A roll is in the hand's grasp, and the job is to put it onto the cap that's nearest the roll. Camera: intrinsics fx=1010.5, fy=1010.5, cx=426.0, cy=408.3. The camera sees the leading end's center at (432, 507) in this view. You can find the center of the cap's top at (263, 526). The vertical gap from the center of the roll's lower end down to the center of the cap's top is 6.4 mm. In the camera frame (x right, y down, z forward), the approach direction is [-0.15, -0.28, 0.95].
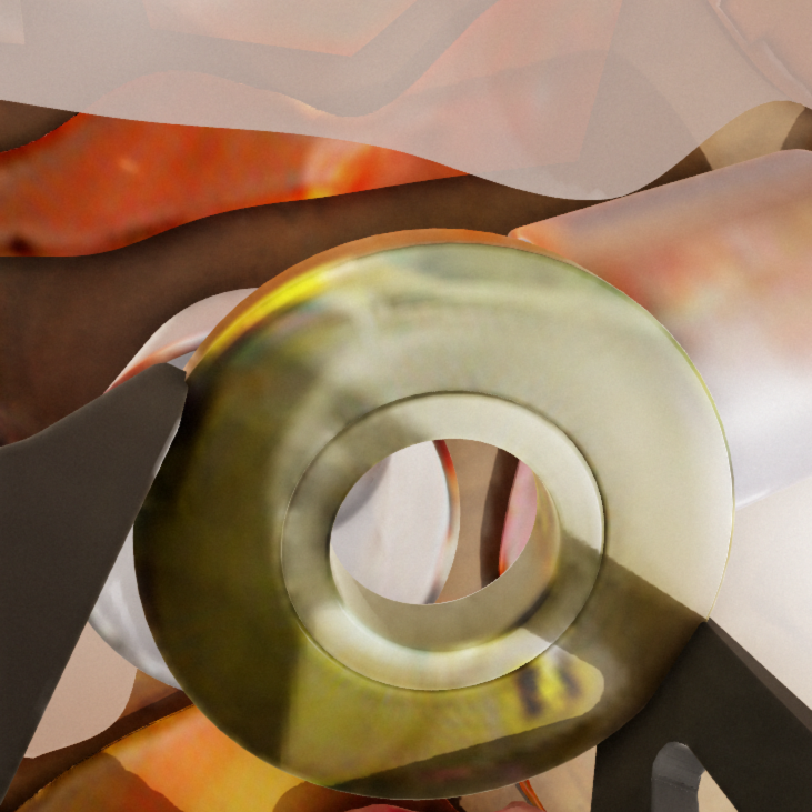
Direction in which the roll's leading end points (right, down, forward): [-0.14, -0.31, 0.94]
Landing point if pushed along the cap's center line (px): (423, 486)
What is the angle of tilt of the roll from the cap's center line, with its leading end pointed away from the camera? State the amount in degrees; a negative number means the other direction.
-2
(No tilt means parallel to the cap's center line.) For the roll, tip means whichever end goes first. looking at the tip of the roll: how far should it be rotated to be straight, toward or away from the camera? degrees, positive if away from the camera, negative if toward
+2°
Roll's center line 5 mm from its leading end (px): (439, 527)
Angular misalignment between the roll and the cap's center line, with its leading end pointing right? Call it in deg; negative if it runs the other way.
1
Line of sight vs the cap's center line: 23 degrees
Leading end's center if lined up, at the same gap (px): (262, 551)
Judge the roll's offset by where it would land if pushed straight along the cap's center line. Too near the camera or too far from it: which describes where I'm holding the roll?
Too near the camera.
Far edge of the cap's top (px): (300, 701)
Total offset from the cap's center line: 17.9 mm
